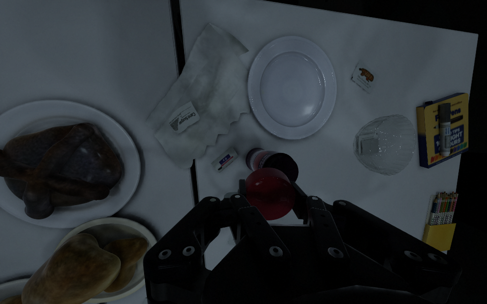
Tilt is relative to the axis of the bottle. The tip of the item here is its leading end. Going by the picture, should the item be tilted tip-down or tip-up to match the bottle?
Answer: tip-down
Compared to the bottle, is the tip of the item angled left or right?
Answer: Right.
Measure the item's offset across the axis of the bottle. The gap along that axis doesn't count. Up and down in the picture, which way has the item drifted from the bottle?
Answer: Down
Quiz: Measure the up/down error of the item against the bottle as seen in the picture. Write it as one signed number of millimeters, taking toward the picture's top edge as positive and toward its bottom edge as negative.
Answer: -8 mm
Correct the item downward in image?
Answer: No
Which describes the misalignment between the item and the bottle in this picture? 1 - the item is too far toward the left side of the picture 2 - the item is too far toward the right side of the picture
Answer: 1
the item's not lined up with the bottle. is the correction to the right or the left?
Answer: to the right
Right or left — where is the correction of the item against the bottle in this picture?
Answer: Right
